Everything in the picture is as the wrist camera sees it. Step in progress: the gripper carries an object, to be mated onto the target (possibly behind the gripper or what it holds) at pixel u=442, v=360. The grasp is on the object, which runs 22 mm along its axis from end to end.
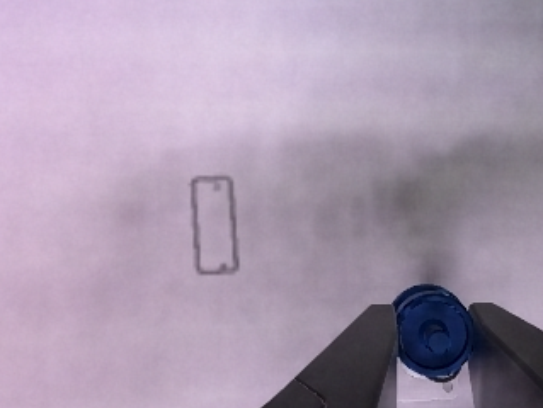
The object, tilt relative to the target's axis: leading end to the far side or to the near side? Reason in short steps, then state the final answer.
Leading end at x=426, y=323
20 mm back along its center line: x=437, y=340
If it were straight, that would be at x=465, y=321
The difference has a component of 25.6 px to the near side
At about 6.21 px/mm, that's 25.6 / 6.21 = 4.1 mm
Its rear end leans asin(4.1 / 20) = 12° that way, so its leading end points to the far side
So: far side

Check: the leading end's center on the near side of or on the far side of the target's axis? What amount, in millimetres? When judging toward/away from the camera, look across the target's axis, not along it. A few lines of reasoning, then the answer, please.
Leading end at x=426, y=323, target at x=442, y=360
Gap along the axis ≈ 3.7 mm
Pushed straight on, it lands at x=420, y=323
Its miss has a component of 23.2 px to the near side
Scale that way ≈ 5.05 px/mm
Offset = 23.2 / 5.05 = 4.6 mm
So: 4.6 mm to the near side

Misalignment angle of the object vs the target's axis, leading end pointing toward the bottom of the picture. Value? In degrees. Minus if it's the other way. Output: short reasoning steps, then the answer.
Leading end at x=426, y=323
20 mm back along its center line: x=437, y=340
If it were straight, that would be at x=465, y=321
The difference has a component of 20.0 px toward the bottom of the picture
At about 6.59 px/mm, that's 20.0 / 6.59 = 3.0 mm
Its rear end leans asin(3.0 / 20) = 9° that way, so its leading end points toward the top of the picture
So: -9
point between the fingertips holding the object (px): x=422, y=333
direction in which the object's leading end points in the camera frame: [0.00, 0.00, 1.00]
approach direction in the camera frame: [-0.22, 0.14, 0.97]
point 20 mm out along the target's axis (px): x=483, y=366
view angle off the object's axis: 9°
